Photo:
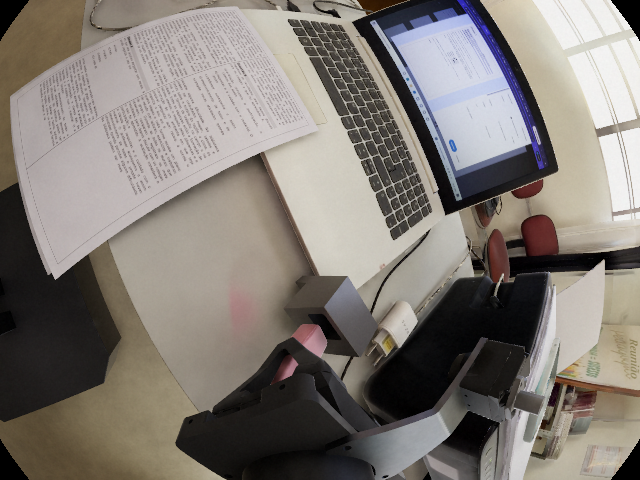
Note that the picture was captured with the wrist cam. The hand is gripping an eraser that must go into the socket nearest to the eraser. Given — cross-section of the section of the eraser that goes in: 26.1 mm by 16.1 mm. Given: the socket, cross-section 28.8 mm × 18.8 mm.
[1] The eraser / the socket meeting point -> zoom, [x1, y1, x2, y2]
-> [260, 290, 360, 390]
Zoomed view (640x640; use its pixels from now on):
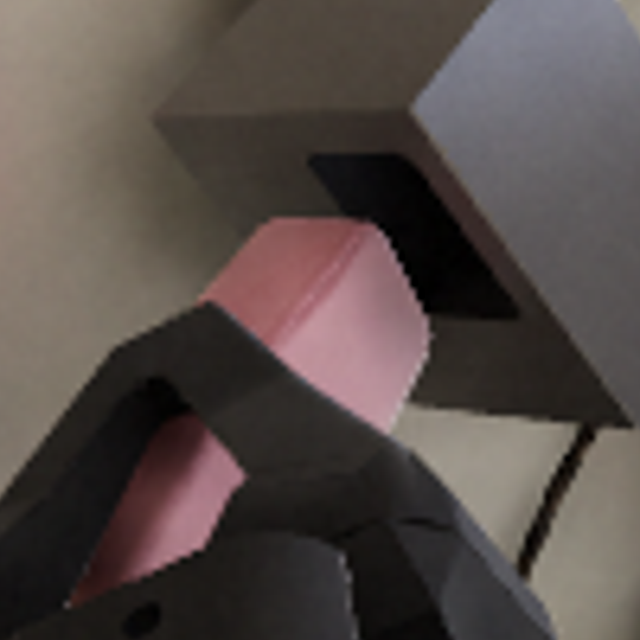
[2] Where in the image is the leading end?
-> (357, 268)
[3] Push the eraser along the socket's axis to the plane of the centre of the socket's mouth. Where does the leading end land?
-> (373, 247)
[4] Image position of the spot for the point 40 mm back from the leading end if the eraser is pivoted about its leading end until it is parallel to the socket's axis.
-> (164, 513)
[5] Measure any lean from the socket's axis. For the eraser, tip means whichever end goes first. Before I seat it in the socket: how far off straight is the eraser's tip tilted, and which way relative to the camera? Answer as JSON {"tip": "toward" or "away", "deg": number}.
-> {"tip": "away", "deg": 7}
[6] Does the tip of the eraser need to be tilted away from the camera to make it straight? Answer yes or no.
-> no
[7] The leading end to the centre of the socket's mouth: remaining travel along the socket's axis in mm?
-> 3.7 mm
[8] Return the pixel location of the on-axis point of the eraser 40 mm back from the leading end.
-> (197, 517)
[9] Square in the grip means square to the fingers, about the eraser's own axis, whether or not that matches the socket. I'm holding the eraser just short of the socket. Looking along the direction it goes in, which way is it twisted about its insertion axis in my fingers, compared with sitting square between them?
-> Clockwise
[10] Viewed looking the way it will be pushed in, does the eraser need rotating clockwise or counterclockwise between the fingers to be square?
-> counterclockwise
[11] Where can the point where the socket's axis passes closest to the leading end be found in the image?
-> (398, 260)
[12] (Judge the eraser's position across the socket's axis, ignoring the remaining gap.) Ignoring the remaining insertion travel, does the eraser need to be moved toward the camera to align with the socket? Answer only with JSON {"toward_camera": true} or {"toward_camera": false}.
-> {"toward_camera": true}
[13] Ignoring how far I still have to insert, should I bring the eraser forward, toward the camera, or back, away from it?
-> I should bring it forward.
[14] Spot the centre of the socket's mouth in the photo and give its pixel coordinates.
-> (414, 239)
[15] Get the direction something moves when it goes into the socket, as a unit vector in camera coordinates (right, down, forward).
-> [0.53, -0.52, 0.67]
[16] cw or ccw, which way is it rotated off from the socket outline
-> cw
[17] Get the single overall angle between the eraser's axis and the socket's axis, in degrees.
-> 9°
